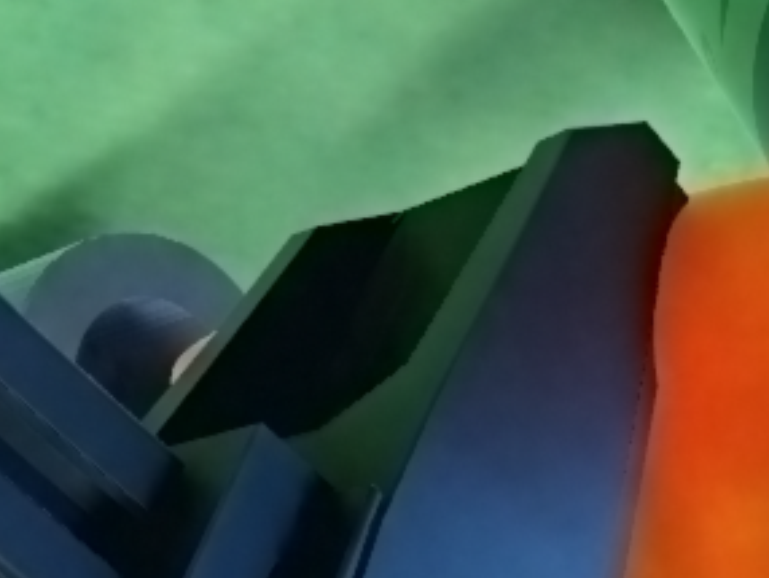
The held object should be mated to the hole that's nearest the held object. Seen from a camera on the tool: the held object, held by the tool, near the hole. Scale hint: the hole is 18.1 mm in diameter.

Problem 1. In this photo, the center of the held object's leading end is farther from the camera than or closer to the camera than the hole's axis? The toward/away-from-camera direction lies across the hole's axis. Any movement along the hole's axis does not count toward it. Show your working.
Leading end at [194, 380], hole at [154, 389]
Gap along the axis ≈ 1.9 mm
Pushed straight in, it lands at [182, 383]
Its miss has a component of 28.2 px farther from the camera
Scale that way ≈ 8.42 px/mm
Offset = 28.2 / 8.42 = 3.3 mm
Answer: Farther
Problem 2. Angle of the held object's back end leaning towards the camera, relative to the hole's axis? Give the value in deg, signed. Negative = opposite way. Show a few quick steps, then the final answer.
Leading end at [194, 380]
50 mm back along its center line: [518, 389]
If it were straight, that would be at [581, 271]
The difference has a component of 80.3 px closer to the camera
At about 9.07 px/mm, that's 80.3 / 9.07 = 8.9 mm
Its back end leans asin(8.9 / 50) = 10° that way, so its leading end points farther from the camera
Answer: 10
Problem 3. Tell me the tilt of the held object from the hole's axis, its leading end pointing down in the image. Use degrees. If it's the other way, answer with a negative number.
-8
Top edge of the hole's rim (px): [130, 297]
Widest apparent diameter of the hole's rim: 189 px
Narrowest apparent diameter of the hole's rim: 153 px
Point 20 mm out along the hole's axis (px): [284, 354]
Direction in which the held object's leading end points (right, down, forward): [-0.54, 0.21, 0.82]
